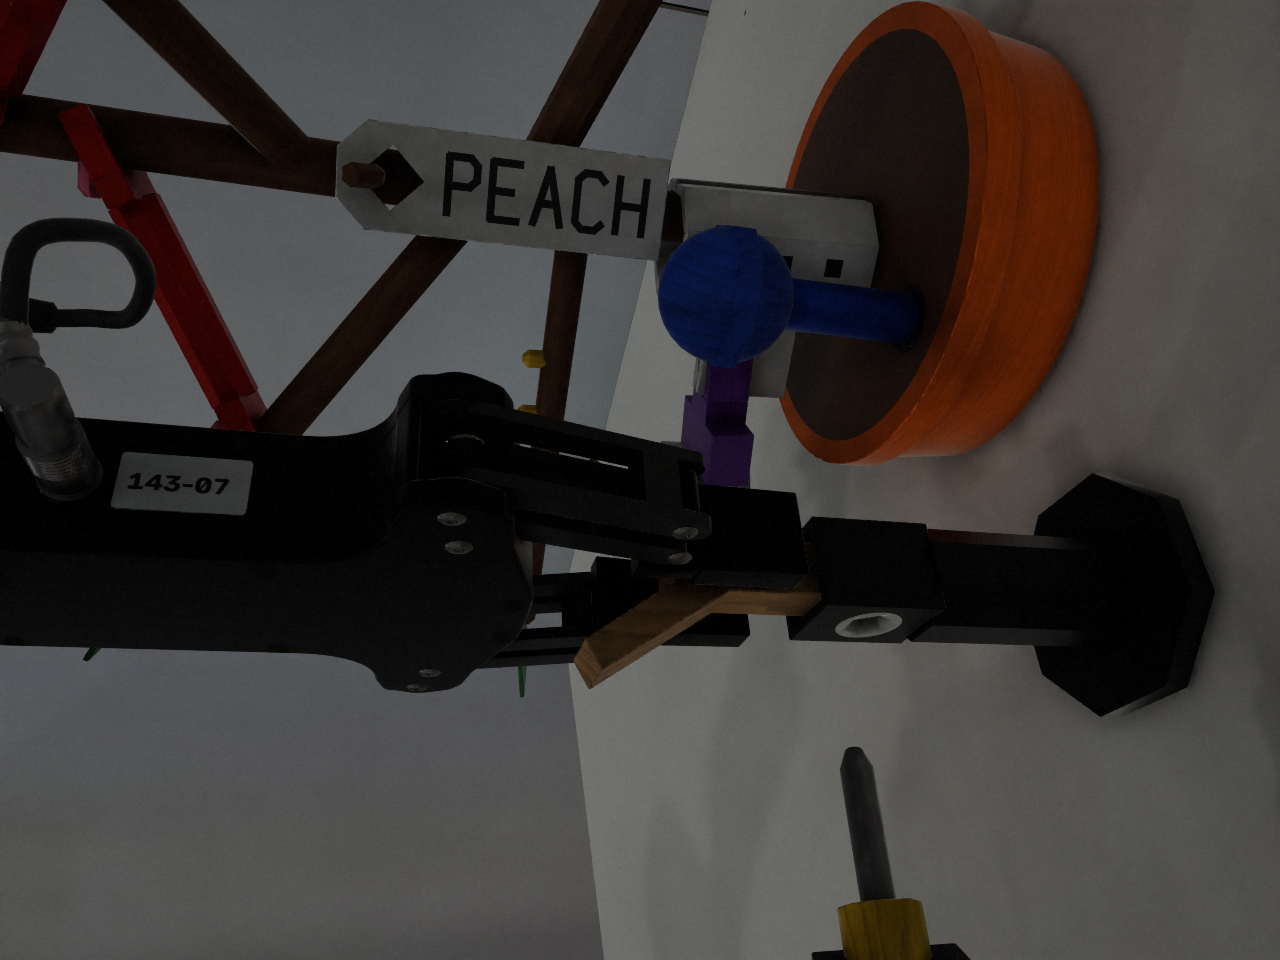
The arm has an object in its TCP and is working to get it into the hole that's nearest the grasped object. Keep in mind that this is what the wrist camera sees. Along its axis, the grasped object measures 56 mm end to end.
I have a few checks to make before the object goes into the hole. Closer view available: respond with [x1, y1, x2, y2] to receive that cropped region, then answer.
[630, 480, 1070, 920]
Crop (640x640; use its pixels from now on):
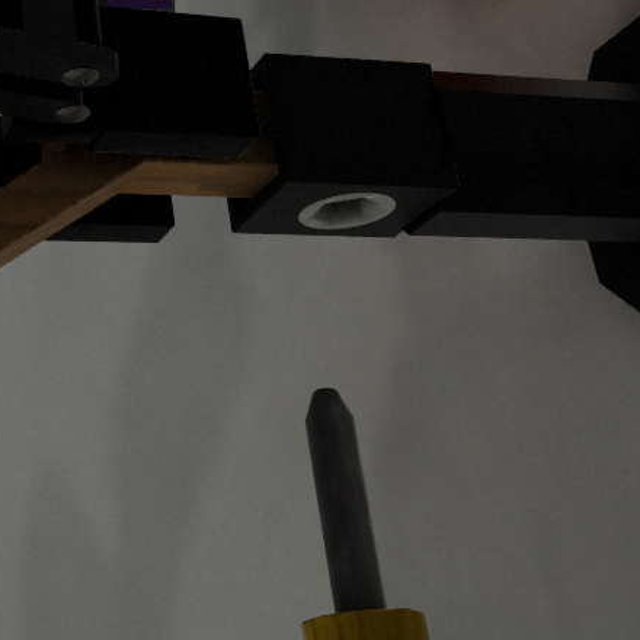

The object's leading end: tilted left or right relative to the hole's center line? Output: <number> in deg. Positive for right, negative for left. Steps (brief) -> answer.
Leading end at (324, 389)
30 mm back along its center line: (364, 632)
If it were straight, that would be at (367, 632)
The difference has a component of 2.5 px left
At about 8.22 px/mm, that's 2.5 / 8.22 = 0.3 mm
Its back end leans asin(0.3 / 30) = 1° that way, so its leading end points right
So: 1

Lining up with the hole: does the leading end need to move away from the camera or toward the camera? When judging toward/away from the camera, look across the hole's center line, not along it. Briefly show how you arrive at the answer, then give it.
Leading end at (324, 389), hole at (346, 211)
Gap along the axis ≈ 26.0 mm
Pushed straight in, it lands at (292, 208)
Its miss has a component of 11.4 px toward the camera
Scale that way ≈ 2.42 px/mm
Offset = 11.4 / 2.42 = 4.7 mm
So: Away

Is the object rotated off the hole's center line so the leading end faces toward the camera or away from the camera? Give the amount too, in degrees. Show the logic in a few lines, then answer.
If it were straight, the object would be seen about 77° from end-on
It's seen about 76° from end-on
Its back end leans 77 - 76 = 1° toward the camera, so its leading end points away from the camera
So: Away, 1°
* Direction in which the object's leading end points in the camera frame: [-0.06, -0.86, 0.50]
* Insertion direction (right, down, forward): [-0.07, -0.87, 0.50]
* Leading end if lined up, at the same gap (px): (382, 390)
